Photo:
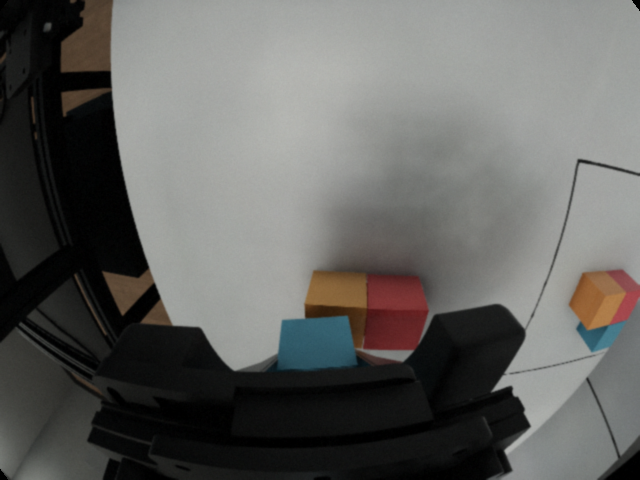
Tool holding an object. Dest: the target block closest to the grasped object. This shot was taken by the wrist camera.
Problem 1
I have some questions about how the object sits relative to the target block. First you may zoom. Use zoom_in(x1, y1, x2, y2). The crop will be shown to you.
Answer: zoom_in(230, 260, 380, 410)
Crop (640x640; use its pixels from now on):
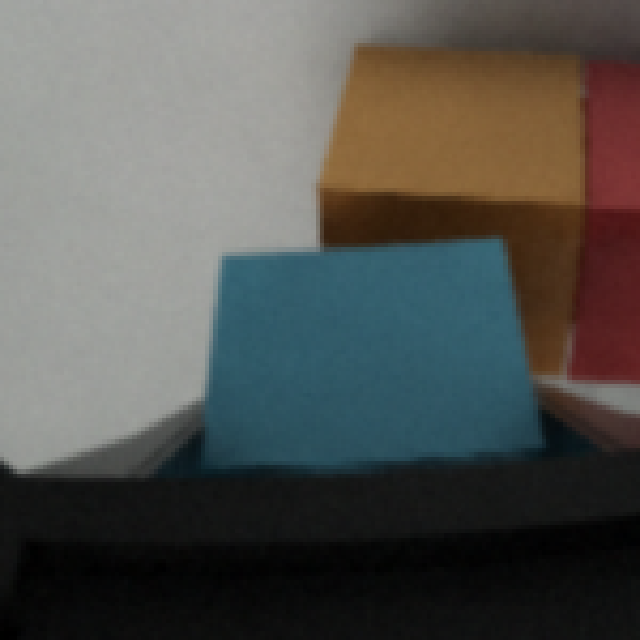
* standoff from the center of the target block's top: 13.1 mm
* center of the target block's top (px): [447, 291]
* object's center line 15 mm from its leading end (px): [373, 419]
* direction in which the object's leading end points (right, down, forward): [-0.04, -0.39, 0.92]
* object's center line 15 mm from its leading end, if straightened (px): [355, 423]
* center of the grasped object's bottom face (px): [370, 347]
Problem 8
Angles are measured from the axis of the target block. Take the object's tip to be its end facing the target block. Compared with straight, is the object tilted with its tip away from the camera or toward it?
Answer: It's tilted with its tip away from the camera.
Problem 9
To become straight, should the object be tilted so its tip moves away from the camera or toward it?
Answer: It should be tilted so its tip moves toward the camera.
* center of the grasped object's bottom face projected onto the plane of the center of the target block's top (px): [381, 287]
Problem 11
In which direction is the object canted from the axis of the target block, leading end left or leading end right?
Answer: left
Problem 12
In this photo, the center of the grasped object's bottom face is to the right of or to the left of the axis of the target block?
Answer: left
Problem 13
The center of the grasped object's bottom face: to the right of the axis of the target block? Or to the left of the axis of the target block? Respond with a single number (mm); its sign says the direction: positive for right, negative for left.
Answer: -10.4
